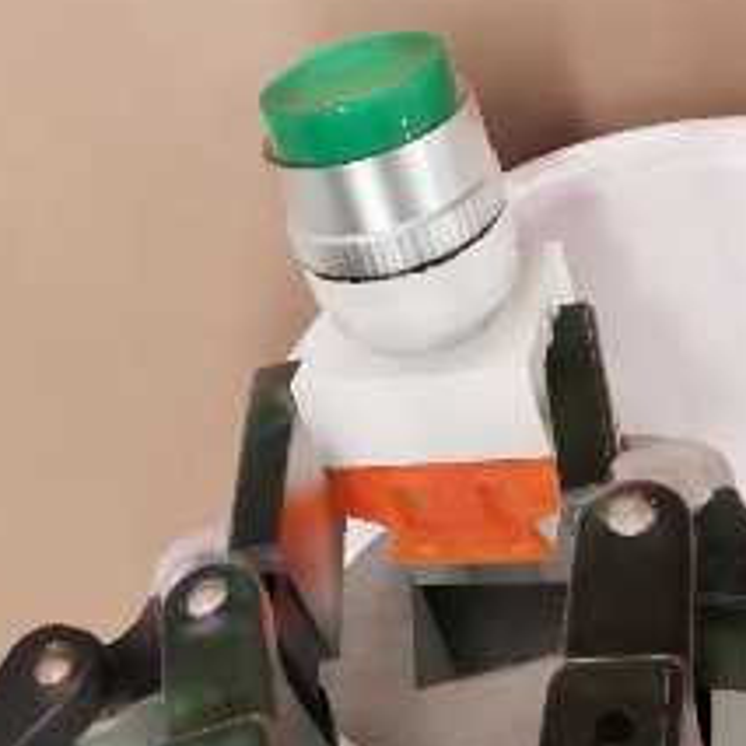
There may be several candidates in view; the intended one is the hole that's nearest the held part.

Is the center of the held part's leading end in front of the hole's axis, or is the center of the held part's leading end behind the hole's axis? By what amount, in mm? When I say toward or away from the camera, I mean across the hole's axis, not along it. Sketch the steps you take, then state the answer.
Leading end at (514, 559), hole at (522, 595)
Gap along the axis ≈ 3.5 mm
Pushed straight in, it lands at (519, 575)
Its miss has a component of 19.9 px away from the viewer
Scale that way ≈ 4.11 px/mm
Offset = 19.9 / 4.11 = 4.8 mm
So: 4.8 mm behind
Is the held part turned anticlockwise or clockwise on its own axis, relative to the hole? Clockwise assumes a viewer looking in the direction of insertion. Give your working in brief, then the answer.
Across its leading end, its midline runs from (423, 561) to (609, 556)
Matched to the hole, that would run from (420, 582) to (608, 534)
So it's rolled about 18° clockwise
So: clockwise
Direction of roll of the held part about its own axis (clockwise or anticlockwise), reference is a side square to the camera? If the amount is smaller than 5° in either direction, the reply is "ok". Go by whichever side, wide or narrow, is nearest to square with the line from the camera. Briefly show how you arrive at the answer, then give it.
Across its leading end, its midline runs from (423, 561) to (609, 556)
Square to the camera, that would run from (421, 589) to (606, 528)
So it's rolled about 24° clockwise
So: clockwise
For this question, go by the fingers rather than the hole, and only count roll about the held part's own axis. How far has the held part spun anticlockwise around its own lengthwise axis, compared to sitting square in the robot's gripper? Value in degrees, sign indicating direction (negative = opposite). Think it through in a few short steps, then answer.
Across its leading end, its midline runs from (423, 561) to (609, 556)
Square in the fingers, that would run from (420, 577) to (609, 539)
So it's rolled about 13° clockwise
So: -13
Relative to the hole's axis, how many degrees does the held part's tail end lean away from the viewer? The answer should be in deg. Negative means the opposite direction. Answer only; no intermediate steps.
-6
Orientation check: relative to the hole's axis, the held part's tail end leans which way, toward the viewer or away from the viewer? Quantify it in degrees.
6° toward
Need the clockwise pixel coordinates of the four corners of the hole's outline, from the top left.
(410, 565), (617, 509), (651, 629), (415, 690)
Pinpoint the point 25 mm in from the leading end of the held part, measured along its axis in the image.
(474, 439)
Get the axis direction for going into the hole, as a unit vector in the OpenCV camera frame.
[0.30, 0.83, 0.47]
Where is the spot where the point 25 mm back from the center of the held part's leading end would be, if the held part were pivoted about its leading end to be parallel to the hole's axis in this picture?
(469, 429)
